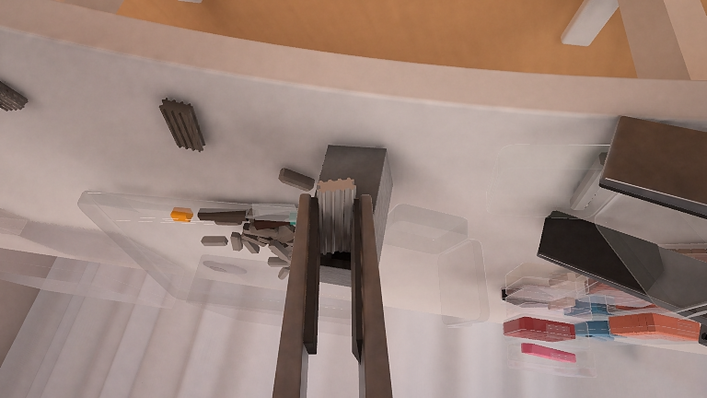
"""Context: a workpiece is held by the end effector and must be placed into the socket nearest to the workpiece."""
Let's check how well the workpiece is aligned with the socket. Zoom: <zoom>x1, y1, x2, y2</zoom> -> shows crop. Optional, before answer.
<zoom>250, 170, 380, 300</zoom>
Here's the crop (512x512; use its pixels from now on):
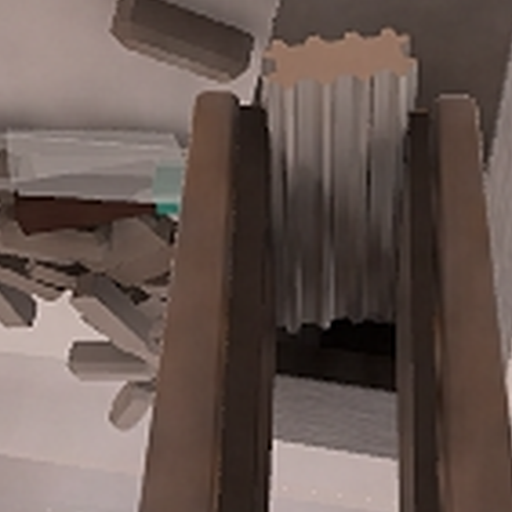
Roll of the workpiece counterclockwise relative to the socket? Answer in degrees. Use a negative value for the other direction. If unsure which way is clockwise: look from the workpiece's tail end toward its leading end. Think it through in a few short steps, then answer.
Across its leading end, its midline runs from [272, 310] to [397, 292]
Matched to the socket, that would run from [274, 288] to [397, 314]
So it's rolled about 25° counterclockwise
Final answer: +25
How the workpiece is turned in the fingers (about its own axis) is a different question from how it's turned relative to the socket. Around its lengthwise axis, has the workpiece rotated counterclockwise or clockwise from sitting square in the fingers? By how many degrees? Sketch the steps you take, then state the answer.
Across its leading end, its midline runs from [272, 310] to [397, 292]
Square in the fingers, that would run from [271, 300] to [399, 301]
So it's rolled about 11° counterclockwise
Final answer: Counterclockwise, 11°
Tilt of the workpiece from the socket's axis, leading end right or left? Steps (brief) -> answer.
Leading end at [335, 301]
30 mm back along its center line: [338, 104]
If it were straight, that would be at [261, 196]
The difference has a component of 66.8 px right
At about 10.34 px/mm, that's 66.8 / 10.34 = 6.5 mm
Its tail end leans asin(6.5 / 30) = 13° that way, so its leading end points left
Final answer: Left
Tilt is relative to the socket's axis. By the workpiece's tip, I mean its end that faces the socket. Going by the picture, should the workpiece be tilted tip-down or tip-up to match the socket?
tip-up
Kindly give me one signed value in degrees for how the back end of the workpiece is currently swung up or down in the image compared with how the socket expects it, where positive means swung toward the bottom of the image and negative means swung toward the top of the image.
-20°
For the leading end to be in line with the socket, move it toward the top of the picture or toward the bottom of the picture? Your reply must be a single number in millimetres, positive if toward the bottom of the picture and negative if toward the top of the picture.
-0.5
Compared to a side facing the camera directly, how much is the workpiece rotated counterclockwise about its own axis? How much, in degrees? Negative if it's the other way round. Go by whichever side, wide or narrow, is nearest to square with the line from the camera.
+11
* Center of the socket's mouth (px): [343, 306]
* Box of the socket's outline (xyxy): [262, 256, 425, 360]
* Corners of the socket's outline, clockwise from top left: [282, 256], [425, 274], [408, 360], [262, 338]
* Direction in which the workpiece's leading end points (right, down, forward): [-0.04, 0.72, 0.69]
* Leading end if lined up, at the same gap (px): [337, 297]
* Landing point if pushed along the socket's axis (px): [342, 310]
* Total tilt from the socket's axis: 24°
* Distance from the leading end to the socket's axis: 0.5 mm
